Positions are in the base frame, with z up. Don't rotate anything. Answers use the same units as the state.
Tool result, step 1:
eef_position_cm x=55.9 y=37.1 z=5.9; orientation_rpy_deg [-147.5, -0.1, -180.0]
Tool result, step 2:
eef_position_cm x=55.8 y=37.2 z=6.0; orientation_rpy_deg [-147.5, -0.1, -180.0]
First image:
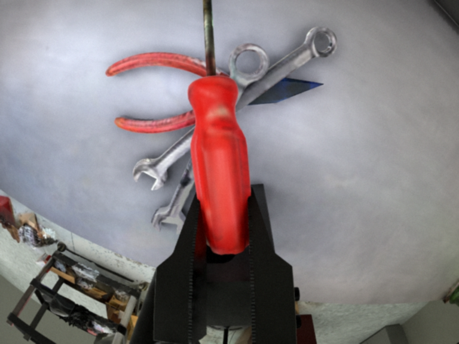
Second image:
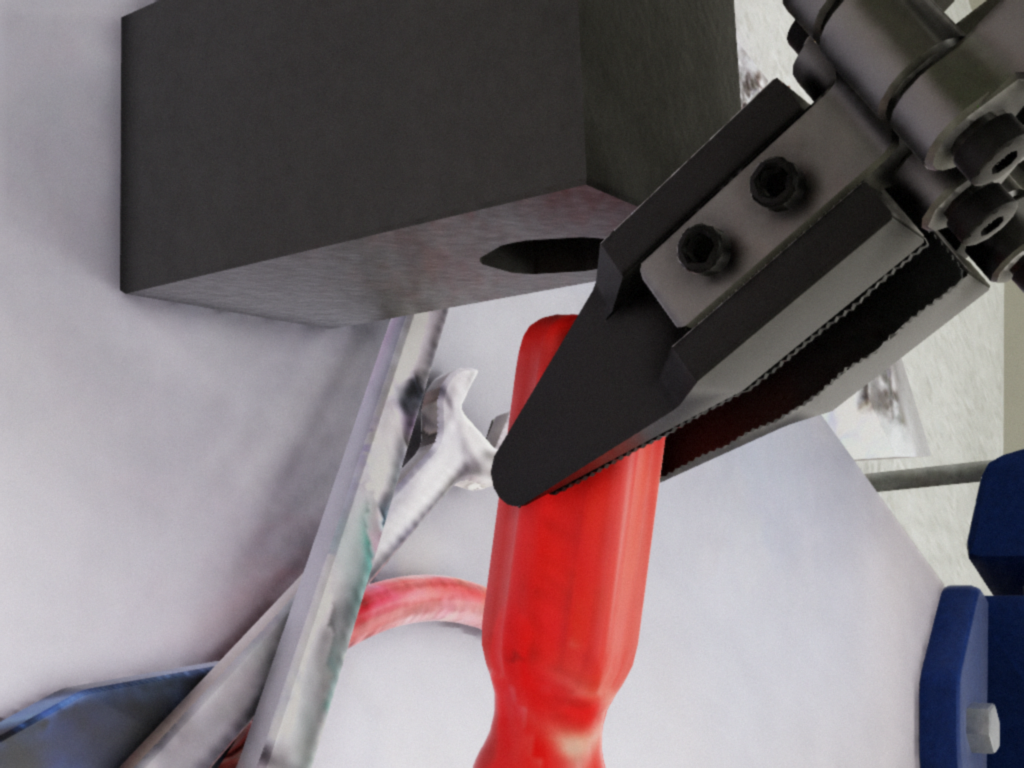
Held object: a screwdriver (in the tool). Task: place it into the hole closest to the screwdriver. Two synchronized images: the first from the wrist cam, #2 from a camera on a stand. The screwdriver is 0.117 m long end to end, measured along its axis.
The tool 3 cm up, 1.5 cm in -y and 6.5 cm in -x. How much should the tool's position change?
x=-6.5 y=-1.5 z=3.0
